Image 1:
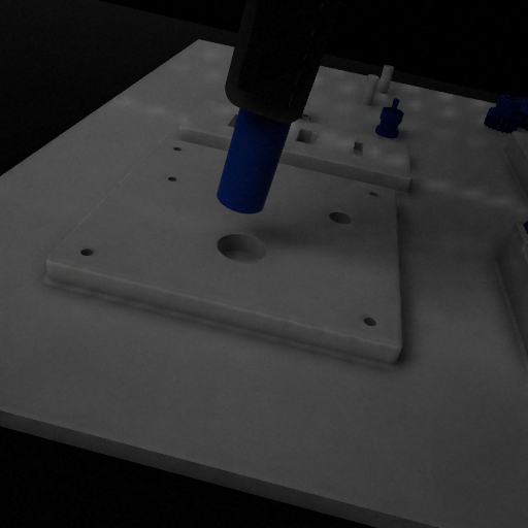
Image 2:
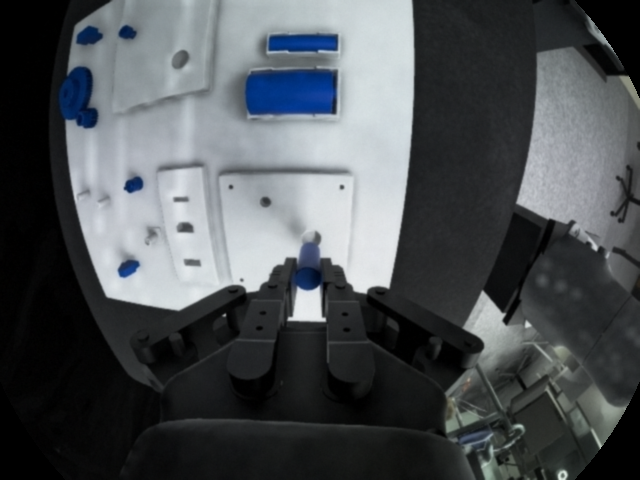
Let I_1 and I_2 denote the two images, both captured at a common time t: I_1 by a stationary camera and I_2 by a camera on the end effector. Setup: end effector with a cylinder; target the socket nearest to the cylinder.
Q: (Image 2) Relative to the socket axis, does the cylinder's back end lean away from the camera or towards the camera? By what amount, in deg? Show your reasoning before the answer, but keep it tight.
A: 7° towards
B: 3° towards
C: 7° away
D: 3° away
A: Leading end at (310, 251)
30 mm back along its center line: (308, 266)
If it were straight, that would be at (309, 271)
The difference has a component of 4.6 px towards the camera
At about 1.25 px/mm, that's 4.6 / 1.25 = 3.7 mm
Its back end leans asin(3.7 / 30) = 7° that way, so its leading end points away from the camera
So: A
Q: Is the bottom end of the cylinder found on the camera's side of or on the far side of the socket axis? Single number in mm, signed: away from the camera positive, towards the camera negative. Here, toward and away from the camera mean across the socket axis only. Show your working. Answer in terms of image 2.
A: Image 2: leading end at (310, 251), socket at (311, 239)
Image 1: leading end at (239, 201), socket at (242, 247)
Let g be the gap along the axis, d the offset away from image 2's camera, and s the offset to the right in image 2
s ≈ -0.2 mm
In image 2 it looks 10.0 mm out along the axis: 0.41 g + 0.91 d = 10.0
In image 1 it looks 14.8 mm out along the axis: 0.84 g + 0.09 d - 0.53 s = 14.8
Solving: g = 17.1 mm, d = 3.3 mm
So: 3.3
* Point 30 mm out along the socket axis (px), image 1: (255, 168)
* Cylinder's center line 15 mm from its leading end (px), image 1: (252, 160)
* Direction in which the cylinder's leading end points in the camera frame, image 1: [-0.28, 0.78, 0.56]
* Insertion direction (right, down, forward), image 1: [-0.16, 0.81, 0.56]
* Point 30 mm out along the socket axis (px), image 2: (310, 255)
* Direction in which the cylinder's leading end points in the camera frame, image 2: [-0.01, -0.30, 0.95]
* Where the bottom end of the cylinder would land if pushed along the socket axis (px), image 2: (310, 242)
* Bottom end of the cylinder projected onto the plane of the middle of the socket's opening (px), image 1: (233, 244)
